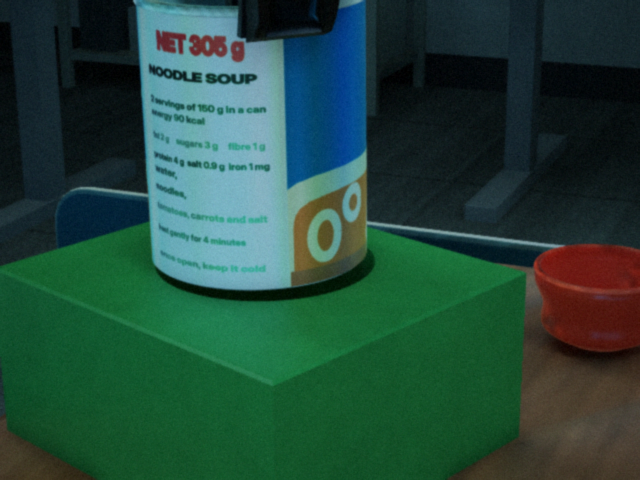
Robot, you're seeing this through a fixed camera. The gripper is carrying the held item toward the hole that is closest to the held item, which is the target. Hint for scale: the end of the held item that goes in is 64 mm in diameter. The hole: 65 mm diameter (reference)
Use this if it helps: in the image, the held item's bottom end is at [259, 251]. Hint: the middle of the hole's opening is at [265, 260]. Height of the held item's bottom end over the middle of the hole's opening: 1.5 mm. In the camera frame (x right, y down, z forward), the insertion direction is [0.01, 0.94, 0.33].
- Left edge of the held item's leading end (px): [152, 255]
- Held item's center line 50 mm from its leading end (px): [254, 87]
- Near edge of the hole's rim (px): [266, 301]
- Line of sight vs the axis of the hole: 70 deg
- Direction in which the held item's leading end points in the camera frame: [0.02, 0.94, 0.33]
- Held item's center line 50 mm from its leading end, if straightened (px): [255, 87]
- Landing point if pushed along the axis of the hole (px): [259, 256]
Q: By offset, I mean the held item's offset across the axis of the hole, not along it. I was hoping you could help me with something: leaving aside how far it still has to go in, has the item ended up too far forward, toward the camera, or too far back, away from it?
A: back
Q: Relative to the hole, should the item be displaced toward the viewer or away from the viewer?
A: Toward the viewer
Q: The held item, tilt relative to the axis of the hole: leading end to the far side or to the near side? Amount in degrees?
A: 0 deg
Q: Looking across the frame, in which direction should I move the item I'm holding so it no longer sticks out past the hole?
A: To the right.
